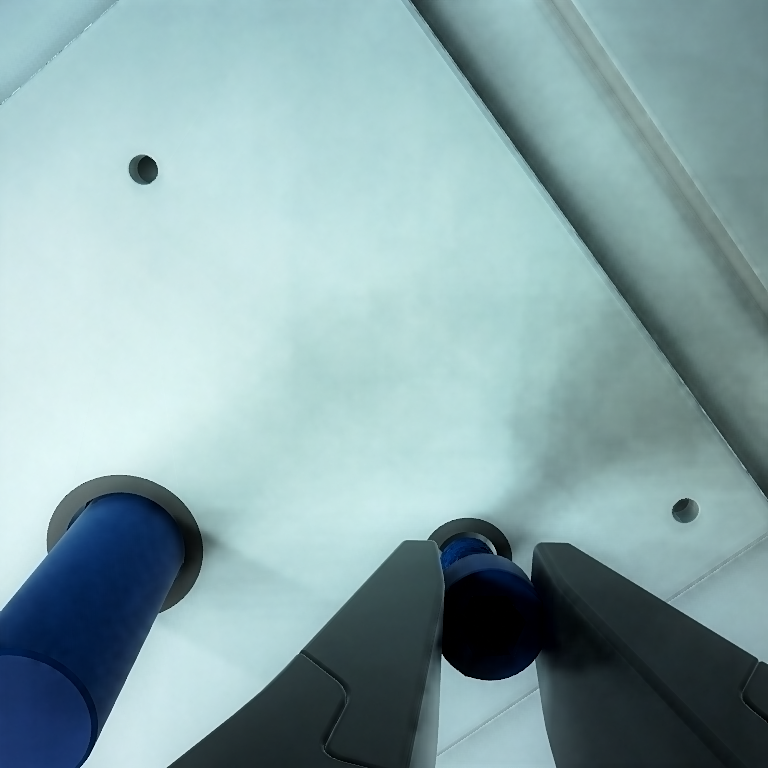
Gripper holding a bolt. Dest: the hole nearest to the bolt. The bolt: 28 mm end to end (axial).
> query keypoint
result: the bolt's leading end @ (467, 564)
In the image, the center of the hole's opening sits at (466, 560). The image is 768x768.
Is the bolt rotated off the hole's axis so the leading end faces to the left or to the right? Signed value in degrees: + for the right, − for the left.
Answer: -2.4
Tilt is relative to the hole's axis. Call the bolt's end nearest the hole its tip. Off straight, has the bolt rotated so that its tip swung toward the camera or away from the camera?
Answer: Away from the camera
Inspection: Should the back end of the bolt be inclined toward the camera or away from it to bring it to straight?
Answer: The back end should be inclined 12.2° away from the camera.
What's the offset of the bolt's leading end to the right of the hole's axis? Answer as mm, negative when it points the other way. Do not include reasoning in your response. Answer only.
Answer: -0.1
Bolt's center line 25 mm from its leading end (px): (487, 616)
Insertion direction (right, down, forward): [-0.01, -0.25, 0.97]
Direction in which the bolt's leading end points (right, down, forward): [0.00, -0.04, 1.00]
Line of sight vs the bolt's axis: 14.5°
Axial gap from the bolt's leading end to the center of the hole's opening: 1.7 mm
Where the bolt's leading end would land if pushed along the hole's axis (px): (465, 559)
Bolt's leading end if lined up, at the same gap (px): (468, 565)
